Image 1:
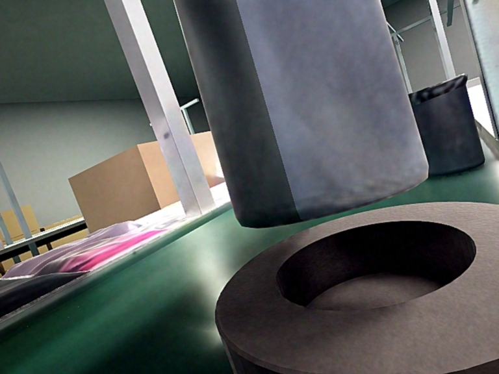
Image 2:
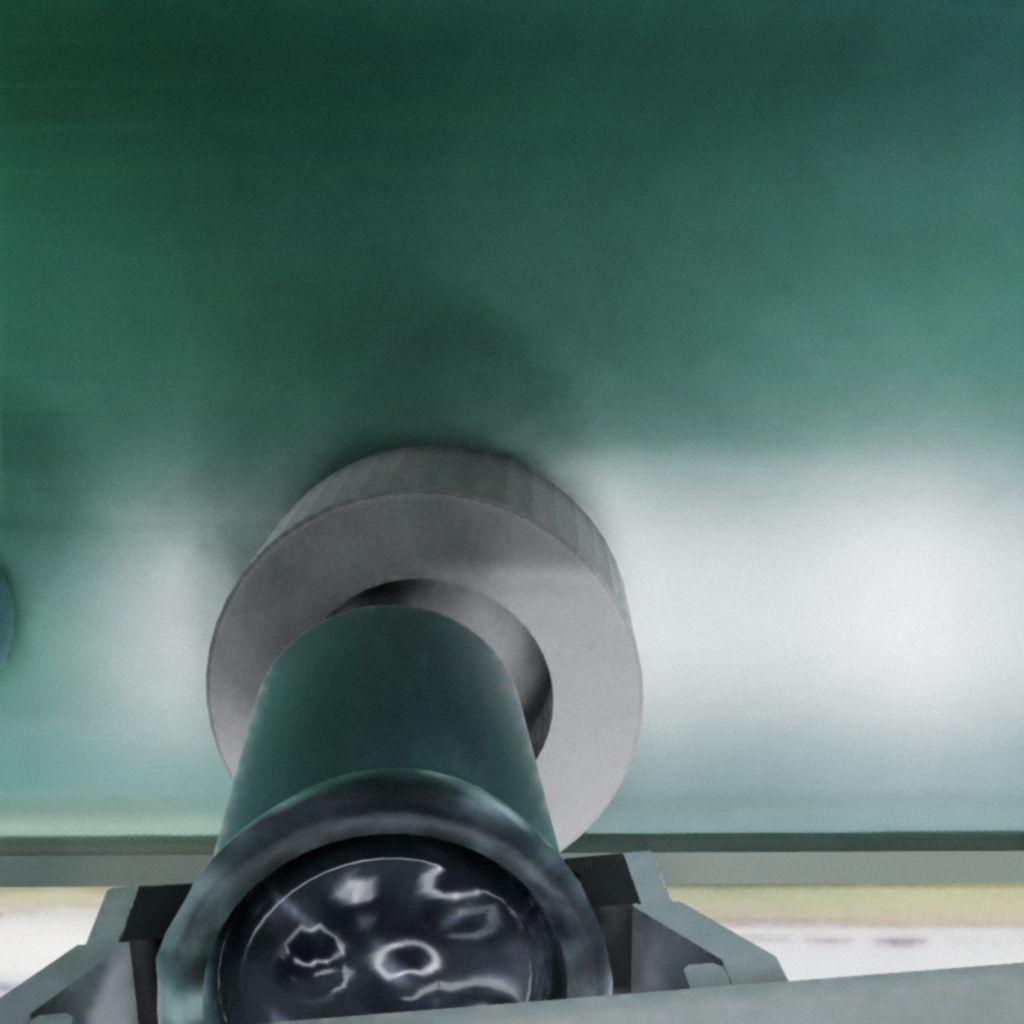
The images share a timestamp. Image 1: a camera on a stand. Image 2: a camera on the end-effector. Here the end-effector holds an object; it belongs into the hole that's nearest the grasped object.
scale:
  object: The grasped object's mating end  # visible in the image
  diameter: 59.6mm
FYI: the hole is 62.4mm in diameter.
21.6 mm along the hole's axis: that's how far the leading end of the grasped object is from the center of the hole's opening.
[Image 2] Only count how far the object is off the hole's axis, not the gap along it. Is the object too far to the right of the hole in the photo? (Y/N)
N
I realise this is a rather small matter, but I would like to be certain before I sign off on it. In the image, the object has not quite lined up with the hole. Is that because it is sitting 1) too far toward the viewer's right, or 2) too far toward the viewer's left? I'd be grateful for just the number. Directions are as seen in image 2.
2
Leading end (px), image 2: [388, 725]
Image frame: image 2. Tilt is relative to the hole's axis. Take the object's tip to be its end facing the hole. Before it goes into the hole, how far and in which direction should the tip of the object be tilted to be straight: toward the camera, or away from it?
2.9° toward the camera
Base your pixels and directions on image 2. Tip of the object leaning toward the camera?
No
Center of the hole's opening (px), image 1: [363, 256]
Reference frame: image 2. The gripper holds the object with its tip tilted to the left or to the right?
The tip is tilted to the left.
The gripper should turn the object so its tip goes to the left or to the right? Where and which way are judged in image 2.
So the tip goes to the right.
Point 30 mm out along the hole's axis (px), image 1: [337, 171]
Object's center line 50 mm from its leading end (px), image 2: [388, 839]
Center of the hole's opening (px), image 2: [423, 701]
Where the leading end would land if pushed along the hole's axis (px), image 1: [347, 264]
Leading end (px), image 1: [328, 203]
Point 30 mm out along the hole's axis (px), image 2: [411, 759]
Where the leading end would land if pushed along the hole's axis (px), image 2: [399, 686]
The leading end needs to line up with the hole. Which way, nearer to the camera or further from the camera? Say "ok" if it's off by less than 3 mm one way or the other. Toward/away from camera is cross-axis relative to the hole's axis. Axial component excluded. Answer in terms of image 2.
ok
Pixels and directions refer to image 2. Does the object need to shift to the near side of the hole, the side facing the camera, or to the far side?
far
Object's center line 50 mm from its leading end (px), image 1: [285, 54]
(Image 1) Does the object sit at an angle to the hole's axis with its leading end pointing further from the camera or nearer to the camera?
Nearer
